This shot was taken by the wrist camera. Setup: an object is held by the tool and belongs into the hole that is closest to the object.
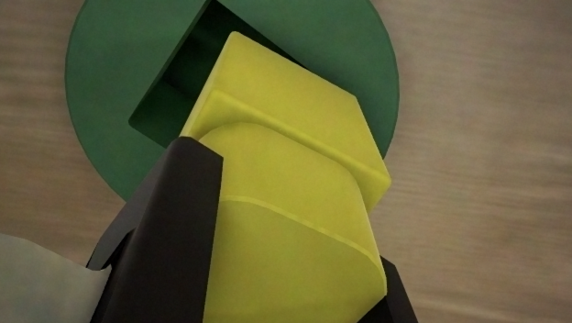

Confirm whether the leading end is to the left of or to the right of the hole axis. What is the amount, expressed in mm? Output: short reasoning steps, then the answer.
Leading end at (263, 123), hole at (232, 109)
Gap along the axis ≈ 5.5 mm
Pushed straight in, it lands at (264, 114)
Its miss has a component of 32.6 px right
Scale that way ≈ 4.25 px/mm
Offset = 32.6 / 4.25 = 7.7 mm
Answer: 7.7 mm right

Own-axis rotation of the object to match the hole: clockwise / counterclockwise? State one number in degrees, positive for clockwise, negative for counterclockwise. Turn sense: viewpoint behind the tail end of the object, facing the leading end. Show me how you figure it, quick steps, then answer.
Across its leading end, its midline runs from (200, 91) to (322, 152)
Matched to the hole, that would run from (205, 83) to (317, 159)
So it's rolled about 8° counterclockwise
Answer: 8

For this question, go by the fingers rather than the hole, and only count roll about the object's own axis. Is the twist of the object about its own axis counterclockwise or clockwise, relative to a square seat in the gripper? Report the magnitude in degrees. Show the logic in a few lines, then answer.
Across its leading end, its midline runs from (200, 91) to (322, 152)
Square in the fingers, that would run from (205, 83) to (317, 159)
So it's rolled about 8° counterclockwise
Answer: 8° counterclockwise

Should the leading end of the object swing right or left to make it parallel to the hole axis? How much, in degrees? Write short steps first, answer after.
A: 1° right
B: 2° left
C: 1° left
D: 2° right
Leading end at (263, 123)
50 mm back along its center line: (256, 265)
If it were straight, that would be at (246, 264)
The difference has a component of 10.2 px right
At about 7.3 px/mm, that's 10.2 / 7.3 = 1.4 mm
Its tail end leans asin(1.4 / 50) = 2° that way, so its leading end points left
Answer: D

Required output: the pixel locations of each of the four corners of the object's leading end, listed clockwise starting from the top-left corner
(232, 28), (358, 97), (289, 202), (172, 148)

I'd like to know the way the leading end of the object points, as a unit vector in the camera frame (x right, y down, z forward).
[-0.02, -0.46, 0.89]

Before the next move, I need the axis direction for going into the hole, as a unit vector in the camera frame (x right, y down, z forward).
[0.01, -0.46, 0.89]
